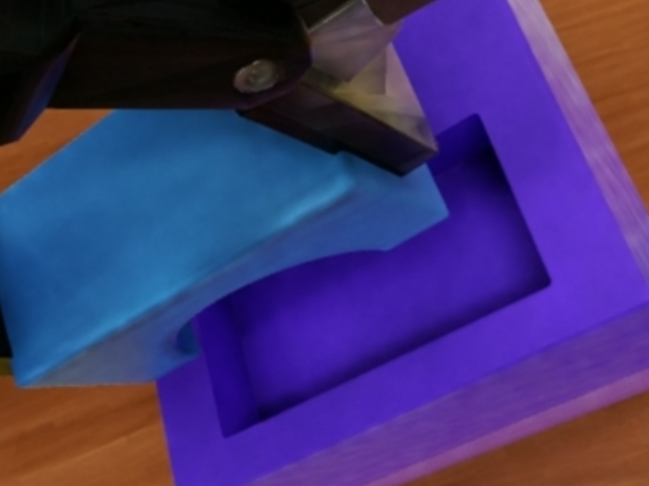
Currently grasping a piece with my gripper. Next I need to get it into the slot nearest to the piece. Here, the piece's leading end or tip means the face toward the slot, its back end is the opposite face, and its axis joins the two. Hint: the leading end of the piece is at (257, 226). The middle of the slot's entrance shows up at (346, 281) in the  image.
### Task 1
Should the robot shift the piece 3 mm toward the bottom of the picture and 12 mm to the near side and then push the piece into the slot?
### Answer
No. Swing the piece's back end 6° toward the top of the picture and 6° to the far side, pivoting on its leading end. Then make that move, and push it straight in.
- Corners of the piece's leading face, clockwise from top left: (104, 234), (375, 53), (452, 216), (149, 385)
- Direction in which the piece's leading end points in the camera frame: [0.52, 0.16, 0.84]
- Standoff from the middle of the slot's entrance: 11 mm
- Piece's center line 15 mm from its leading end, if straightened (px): (196, 202)
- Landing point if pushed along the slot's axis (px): (296, 242)
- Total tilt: 8°
